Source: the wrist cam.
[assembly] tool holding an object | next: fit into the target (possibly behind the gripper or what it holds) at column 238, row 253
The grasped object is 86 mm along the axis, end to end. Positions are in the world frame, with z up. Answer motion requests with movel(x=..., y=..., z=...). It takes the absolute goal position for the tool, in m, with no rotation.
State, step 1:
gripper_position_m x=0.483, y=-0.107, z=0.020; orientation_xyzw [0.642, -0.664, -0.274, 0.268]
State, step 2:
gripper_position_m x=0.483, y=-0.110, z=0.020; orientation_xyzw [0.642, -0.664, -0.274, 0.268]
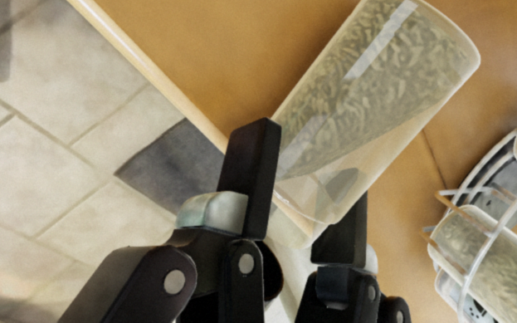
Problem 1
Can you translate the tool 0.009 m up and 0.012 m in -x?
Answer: movel(x=0.471, y=-0.110, z=0.029)
